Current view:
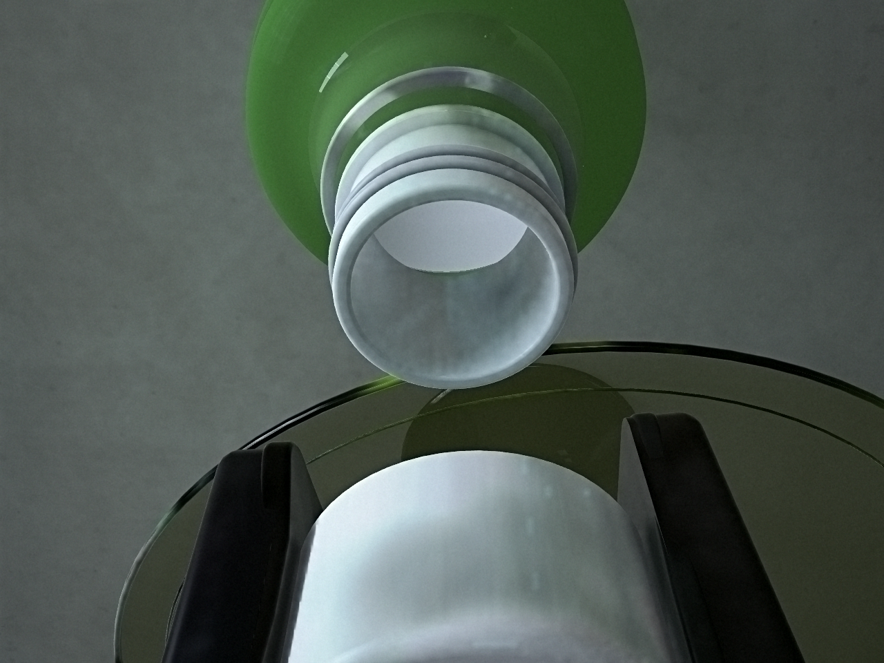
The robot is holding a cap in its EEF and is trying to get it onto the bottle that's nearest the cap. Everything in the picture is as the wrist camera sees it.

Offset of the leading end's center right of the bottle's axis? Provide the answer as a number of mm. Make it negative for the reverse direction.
0.1

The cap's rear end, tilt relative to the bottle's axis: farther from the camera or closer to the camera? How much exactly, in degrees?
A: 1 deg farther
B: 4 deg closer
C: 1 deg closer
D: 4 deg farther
B

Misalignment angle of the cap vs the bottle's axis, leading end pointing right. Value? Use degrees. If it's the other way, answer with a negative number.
0

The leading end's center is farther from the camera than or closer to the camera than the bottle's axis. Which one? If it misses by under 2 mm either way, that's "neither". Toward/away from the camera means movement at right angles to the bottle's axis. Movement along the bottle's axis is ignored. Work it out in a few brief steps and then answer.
Leading end at [471, 585], bottle at [453, 297]
Gap along the axis ≈ 27.2 mm
Pushed straight on, it lands at [459, 388]
Its miss has a component of 91.8 px farther from the camera
Scale that way ≈ 7.38 px/mm
Offset = 91.8 / 7.38 = 12.4 mm
So: Farther
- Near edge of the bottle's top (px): [446, 182]
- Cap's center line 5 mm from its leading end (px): [474, 634]
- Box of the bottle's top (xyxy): [333, 184, 574, 391]
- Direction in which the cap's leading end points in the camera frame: [-0.01, -0.51, 0.86]
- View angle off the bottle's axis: 32 deg
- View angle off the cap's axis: 48 deg
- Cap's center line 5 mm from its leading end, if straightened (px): [474, 636]
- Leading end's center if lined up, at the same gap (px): [464, 482]
